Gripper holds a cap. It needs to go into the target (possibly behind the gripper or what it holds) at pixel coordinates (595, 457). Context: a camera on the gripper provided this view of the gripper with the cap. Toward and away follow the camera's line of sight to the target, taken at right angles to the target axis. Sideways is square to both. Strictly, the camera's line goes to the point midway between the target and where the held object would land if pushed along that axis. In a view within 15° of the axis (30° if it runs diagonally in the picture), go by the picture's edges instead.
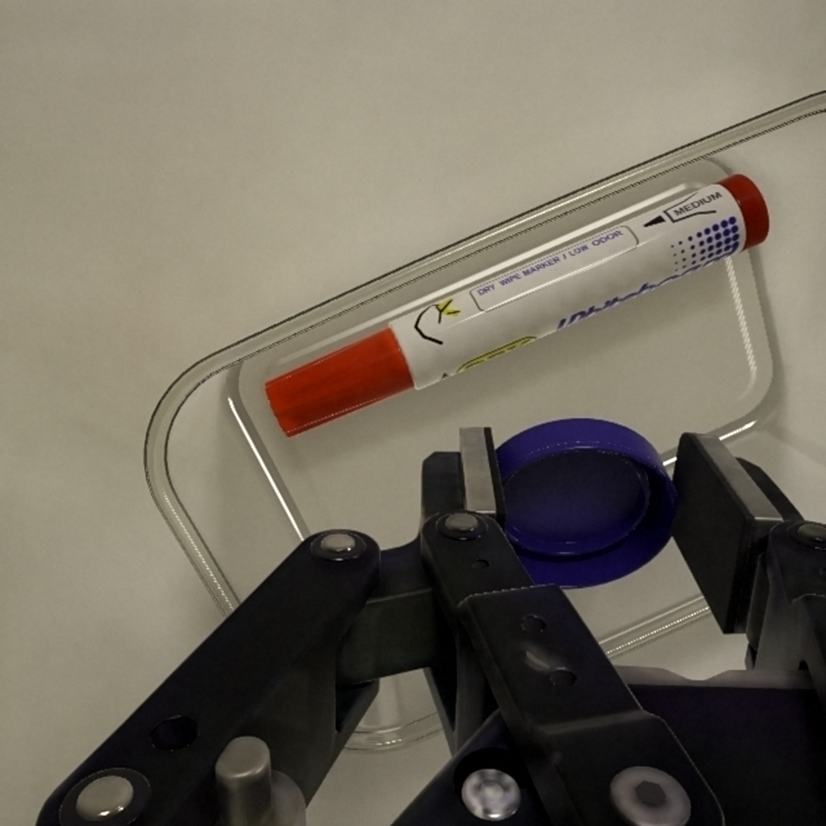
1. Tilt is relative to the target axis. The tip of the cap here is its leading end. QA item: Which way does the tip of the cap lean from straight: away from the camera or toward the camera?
The tip leans 7° toward the camera.
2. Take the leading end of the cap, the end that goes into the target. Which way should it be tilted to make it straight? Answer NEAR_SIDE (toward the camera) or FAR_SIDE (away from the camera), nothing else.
FAR_SIDE
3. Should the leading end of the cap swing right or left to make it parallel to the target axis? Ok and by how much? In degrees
19° left
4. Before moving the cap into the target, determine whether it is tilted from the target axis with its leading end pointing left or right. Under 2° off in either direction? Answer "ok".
right
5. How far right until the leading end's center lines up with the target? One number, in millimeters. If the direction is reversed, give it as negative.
9.3
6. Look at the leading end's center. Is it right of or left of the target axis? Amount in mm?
9.3 mm left
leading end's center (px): (568, 491)
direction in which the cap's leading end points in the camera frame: [0.00, -0.62, 0.78]
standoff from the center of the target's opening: 7.6 mm
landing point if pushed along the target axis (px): (556, 476)
